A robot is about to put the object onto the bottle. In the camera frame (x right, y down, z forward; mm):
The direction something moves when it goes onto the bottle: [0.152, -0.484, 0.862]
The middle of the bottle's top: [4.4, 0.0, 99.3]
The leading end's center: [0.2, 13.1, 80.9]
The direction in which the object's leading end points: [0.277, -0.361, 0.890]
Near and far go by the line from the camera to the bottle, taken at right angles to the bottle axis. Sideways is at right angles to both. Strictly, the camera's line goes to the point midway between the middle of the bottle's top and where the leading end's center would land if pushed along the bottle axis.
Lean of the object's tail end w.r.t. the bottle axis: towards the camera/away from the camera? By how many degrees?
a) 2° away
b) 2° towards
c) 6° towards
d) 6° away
c

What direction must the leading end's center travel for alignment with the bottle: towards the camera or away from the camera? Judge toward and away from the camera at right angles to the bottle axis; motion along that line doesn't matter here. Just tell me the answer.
towards

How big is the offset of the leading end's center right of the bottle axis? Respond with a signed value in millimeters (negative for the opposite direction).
0

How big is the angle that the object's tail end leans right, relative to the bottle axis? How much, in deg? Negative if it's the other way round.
-9
